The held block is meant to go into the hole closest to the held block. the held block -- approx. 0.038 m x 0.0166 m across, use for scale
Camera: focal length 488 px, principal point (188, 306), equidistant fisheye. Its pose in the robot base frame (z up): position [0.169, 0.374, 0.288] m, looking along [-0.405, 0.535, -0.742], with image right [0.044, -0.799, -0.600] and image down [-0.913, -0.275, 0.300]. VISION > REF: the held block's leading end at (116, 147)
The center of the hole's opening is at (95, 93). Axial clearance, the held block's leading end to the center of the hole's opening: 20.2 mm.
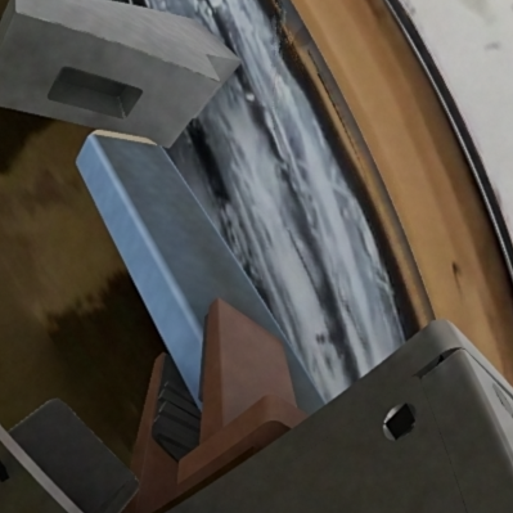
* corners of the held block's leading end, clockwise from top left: (92, 128), (153, 139), (137, 165), (77, 157)
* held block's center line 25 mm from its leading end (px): (137, 184)
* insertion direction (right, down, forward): [-0.26, -0.86, 0.44]
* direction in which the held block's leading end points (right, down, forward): [-0.44, -0.79, 0.43]
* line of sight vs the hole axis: 37 degrees
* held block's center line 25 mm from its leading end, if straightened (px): (126, 188)
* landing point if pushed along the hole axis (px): (108, 119)

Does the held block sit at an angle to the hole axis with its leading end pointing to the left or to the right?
left

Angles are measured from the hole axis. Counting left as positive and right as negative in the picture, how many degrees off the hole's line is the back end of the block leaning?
-11°

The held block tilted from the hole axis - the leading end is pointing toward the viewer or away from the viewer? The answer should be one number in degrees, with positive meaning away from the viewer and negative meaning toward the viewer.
1

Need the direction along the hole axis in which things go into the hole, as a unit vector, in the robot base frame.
[0.60, 0.68, -0.43]

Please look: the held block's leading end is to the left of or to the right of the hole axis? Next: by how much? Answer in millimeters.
3.1 mm right

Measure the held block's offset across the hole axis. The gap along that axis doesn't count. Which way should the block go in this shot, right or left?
It should go left.

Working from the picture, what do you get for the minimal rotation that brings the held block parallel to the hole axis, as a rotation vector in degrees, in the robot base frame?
[-8, 3, -7]

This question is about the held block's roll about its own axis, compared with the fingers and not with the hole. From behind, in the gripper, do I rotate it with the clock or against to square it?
with

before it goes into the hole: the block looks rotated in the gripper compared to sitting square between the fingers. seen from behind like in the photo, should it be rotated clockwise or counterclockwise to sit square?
clockwise

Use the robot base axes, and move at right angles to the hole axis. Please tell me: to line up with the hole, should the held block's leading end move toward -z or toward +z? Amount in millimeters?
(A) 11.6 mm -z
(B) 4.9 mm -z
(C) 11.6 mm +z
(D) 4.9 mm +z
C

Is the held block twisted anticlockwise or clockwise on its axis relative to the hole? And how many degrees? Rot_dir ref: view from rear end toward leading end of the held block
0 degrees

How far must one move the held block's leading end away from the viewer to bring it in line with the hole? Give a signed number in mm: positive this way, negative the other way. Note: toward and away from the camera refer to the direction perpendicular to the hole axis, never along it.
-16.8
